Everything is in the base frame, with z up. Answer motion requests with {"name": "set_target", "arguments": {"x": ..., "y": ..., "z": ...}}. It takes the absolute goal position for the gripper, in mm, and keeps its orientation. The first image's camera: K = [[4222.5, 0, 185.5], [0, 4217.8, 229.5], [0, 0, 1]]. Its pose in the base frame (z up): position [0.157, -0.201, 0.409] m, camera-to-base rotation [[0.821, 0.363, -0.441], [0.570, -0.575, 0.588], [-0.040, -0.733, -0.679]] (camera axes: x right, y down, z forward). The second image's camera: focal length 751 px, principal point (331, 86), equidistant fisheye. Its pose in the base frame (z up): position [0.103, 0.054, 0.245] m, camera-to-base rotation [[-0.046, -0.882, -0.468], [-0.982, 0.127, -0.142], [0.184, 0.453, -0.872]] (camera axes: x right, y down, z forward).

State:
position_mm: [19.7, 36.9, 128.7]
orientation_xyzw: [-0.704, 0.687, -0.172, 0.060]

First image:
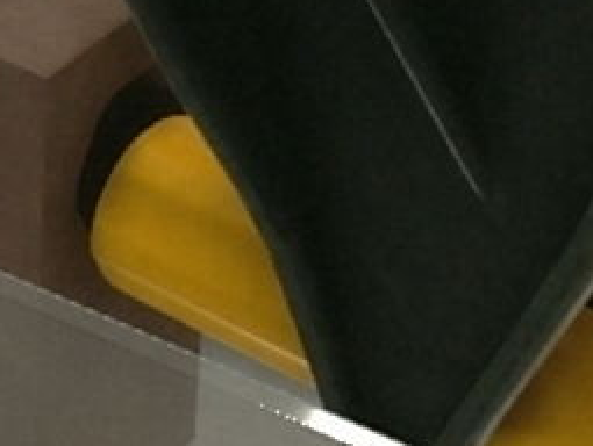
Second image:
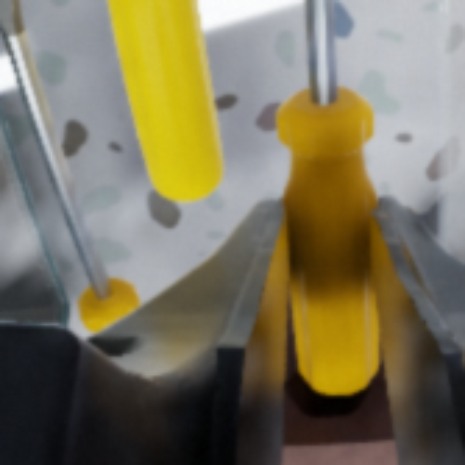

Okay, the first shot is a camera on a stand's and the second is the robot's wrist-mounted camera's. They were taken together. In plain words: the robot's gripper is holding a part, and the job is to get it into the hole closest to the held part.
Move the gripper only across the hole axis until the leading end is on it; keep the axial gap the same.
{"name": "set_target", "arguments": {"x": 19.7, "y": 39.8, "z": 130.8}}
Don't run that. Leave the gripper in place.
{"name": "set_target", "arguments": {"x": 19.7, "y": 36.9, "z": 128.7}}
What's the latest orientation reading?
[-0.704, 0.687, -0.172, 0.060]
